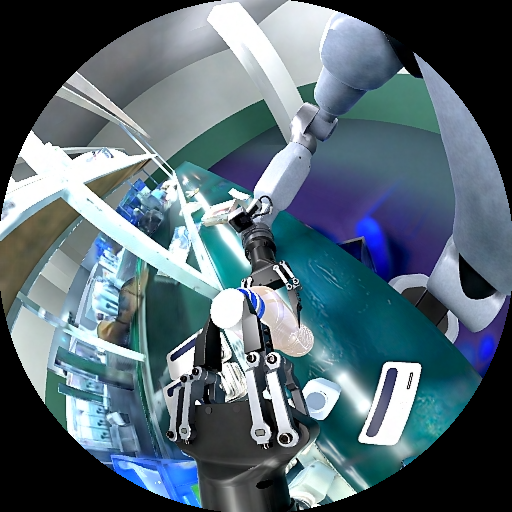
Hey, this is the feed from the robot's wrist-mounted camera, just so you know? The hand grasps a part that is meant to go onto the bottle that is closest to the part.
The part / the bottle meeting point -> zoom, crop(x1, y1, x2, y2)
crop(180, 240, 290, 350)
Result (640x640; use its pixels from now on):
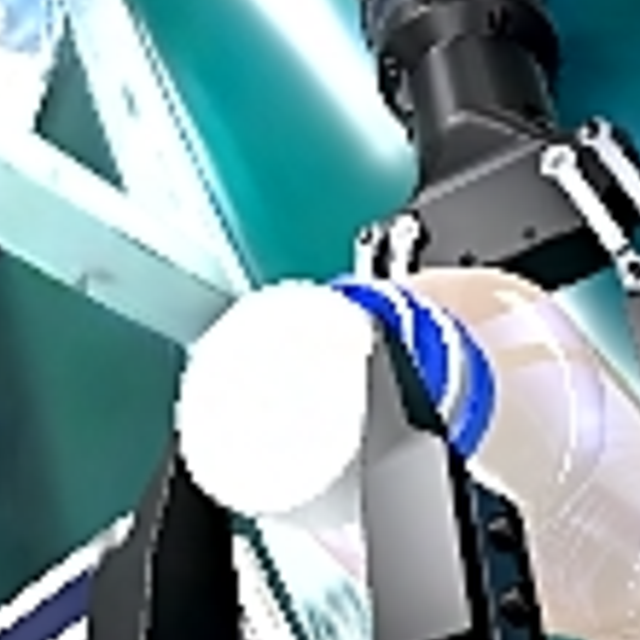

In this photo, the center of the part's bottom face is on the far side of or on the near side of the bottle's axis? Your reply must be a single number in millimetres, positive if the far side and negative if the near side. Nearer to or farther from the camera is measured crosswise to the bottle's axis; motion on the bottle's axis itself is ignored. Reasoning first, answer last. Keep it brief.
Leading end at [324, 420], bottle at [335, 355]
Gap along the axis ≈ 2.0 mm
Pushed straight on, it lands at [331, 424]
Its miss has a component of 34.4 px to the near side
Scale that way ≈ 4.7 px/mm
Offset = 34.4 / 4.7 = 7.3 mm
Final answer: -7.3

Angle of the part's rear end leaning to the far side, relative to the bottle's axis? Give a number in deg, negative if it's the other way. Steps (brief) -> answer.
If it were straight, the part would be seen about 40° from end-on
It's seen about 37° from end-on
Its rear end leans 40 - 37 = 3° to the near side, so its leading end points to the far side
Final answer: -3

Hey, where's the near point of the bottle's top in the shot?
[398, 393]

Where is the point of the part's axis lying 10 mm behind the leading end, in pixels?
[289, 402]

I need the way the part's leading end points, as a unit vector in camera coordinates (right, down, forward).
[0.45, 0.51, 0.73]

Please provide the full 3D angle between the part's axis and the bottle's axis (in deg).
4°
